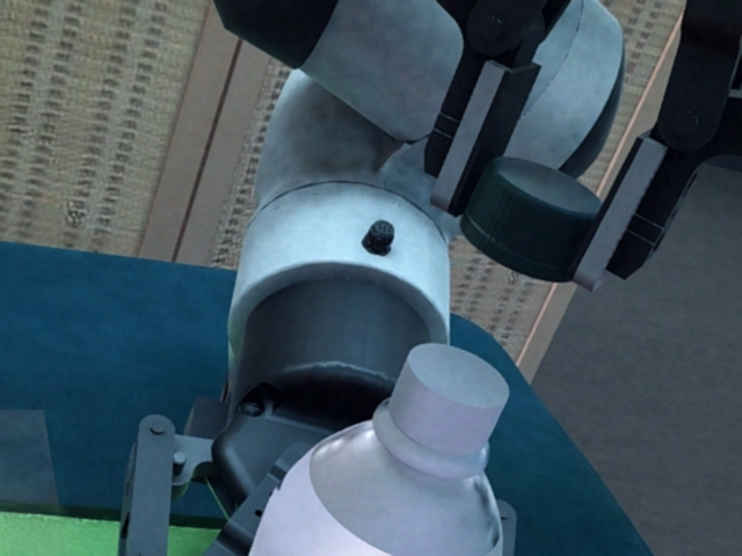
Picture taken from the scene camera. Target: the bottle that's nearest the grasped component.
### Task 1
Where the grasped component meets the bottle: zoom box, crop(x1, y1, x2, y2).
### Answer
crop(370, 170, 680, 480)
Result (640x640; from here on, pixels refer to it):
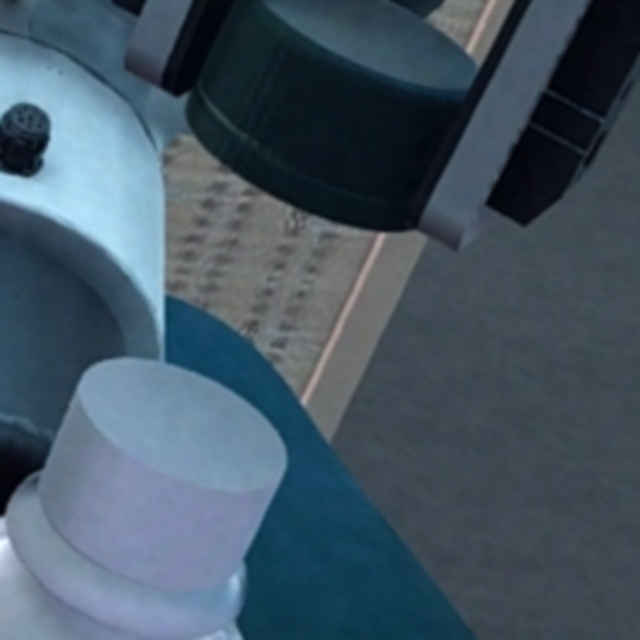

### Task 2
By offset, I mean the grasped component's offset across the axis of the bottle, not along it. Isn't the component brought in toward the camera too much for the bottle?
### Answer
No
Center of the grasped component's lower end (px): (307, 161)
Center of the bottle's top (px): (183, 421)
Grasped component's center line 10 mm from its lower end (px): (342, 87)
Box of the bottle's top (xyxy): [79, 357, 287, 489]
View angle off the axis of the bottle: 62.6 degrees
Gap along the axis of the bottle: 34.4 mm
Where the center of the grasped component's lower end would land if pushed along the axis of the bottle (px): (200, 401)
